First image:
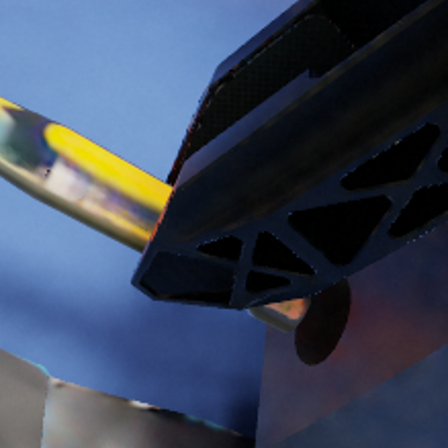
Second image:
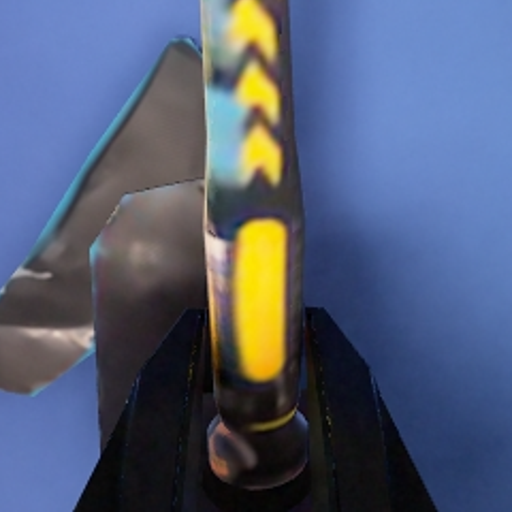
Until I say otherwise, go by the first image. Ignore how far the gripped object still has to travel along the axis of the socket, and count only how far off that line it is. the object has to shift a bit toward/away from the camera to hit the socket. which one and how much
away, 2 mm
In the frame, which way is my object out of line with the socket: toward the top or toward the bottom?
top
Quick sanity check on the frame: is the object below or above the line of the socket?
Above
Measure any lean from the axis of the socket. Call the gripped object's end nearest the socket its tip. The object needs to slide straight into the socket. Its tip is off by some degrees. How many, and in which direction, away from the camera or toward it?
2.3 degrees, toward the camera.
